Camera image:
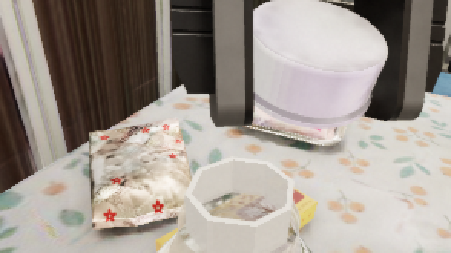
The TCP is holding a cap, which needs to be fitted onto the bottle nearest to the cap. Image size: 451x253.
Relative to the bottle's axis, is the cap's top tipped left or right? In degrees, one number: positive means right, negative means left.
4
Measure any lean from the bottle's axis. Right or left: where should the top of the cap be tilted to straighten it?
left
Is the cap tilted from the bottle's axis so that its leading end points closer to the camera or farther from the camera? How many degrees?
15° farther
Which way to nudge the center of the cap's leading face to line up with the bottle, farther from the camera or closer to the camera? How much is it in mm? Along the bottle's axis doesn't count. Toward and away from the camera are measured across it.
11.9 mm closer
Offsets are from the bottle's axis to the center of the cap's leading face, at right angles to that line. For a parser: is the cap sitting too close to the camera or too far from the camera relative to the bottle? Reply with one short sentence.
It is too far from the camera.
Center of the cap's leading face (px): (304, 82)
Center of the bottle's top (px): (242, 187)
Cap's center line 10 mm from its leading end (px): (314, 44)
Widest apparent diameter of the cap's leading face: 136 px
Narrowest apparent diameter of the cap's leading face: 79 px
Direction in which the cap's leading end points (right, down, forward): [-0.18, 0.71, 0.68]
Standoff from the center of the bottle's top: 23.2 mm
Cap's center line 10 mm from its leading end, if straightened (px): (311, 39)
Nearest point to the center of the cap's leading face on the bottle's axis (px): (248, 96)
